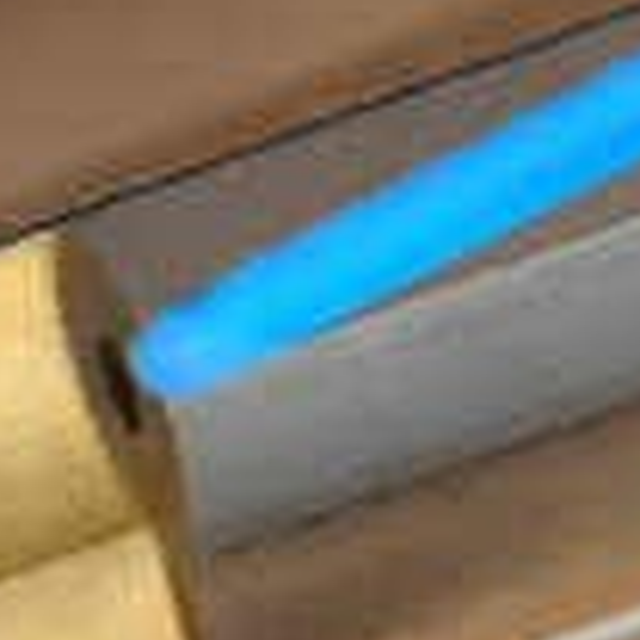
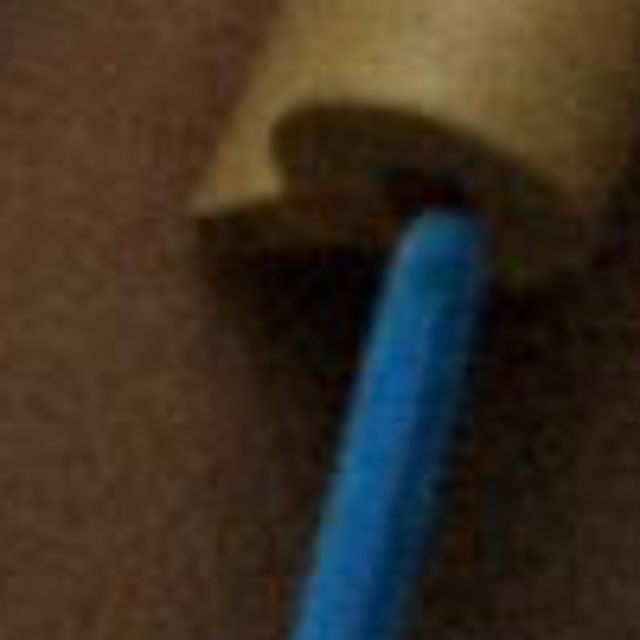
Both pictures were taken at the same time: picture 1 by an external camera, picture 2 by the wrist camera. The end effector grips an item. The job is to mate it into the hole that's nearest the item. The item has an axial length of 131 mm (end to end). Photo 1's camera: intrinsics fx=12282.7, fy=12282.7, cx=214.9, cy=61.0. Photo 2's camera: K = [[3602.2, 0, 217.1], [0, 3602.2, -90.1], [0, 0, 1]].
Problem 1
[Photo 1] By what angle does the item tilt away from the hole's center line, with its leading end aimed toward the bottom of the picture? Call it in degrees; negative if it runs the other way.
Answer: +8
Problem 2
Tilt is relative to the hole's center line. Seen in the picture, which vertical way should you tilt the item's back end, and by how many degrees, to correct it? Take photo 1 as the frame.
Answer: Down, 8°
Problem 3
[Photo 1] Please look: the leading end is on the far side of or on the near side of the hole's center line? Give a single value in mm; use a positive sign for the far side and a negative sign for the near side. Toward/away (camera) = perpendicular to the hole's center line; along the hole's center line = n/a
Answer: +2
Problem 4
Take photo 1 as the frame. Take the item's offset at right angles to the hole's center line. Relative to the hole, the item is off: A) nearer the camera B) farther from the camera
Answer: B
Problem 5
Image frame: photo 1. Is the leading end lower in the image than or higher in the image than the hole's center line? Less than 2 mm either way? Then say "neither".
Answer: neither
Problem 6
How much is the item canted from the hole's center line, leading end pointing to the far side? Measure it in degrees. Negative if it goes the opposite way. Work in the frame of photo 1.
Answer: -4
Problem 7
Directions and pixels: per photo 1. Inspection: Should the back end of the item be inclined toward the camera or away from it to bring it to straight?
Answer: The back end should be inclined 4° toward the camera.
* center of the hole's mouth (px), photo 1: (119, 383)
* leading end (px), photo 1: (134, 372)
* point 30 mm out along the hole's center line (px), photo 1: (563, 220)
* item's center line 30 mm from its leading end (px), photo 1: (556, 148)
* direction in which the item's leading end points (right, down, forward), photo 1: [-0.87, 0.47, 0.13]
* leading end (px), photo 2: (450, 223)
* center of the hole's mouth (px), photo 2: (426, 199)
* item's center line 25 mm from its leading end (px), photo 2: (357, 588)
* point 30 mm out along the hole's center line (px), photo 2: (246, 638)
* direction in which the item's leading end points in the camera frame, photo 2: [0.25, -0.78, 0.57]
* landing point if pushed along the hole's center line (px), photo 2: (454, 213)
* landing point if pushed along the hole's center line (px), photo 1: (124, 376)
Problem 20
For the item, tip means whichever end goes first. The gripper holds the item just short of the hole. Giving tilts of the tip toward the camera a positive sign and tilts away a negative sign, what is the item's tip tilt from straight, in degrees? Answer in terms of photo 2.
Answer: -6°
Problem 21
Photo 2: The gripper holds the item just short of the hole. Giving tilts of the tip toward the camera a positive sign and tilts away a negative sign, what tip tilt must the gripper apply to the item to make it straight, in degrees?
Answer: +6°
